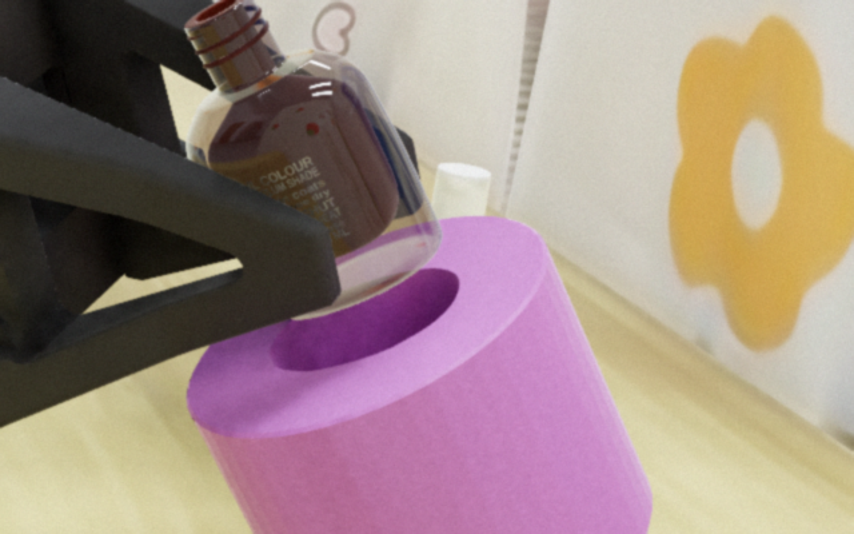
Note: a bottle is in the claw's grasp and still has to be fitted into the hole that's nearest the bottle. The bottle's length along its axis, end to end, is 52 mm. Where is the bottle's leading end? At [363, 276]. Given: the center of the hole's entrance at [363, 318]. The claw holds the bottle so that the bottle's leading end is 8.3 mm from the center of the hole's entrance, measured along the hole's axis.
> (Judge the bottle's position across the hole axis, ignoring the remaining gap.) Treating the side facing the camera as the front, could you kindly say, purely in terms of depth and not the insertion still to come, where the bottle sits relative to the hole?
In front of it
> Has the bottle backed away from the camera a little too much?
No
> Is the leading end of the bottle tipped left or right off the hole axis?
right
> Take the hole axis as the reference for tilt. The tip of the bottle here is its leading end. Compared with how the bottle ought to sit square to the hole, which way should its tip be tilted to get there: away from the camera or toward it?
Away from the camera
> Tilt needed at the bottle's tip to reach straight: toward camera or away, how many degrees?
Away, 4°
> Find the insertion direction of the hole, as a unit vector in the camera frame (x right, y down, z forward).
[0.39, 0.84, 0.39]
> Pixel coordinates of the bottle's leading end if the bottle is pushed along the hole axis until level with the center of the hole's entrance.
[382, 317]
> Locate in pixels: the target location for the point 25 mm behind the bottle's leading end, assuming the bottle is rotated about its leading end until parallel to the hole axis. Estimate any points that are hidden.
[303, 150]
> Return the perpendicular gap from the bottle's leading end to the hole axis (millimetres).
4
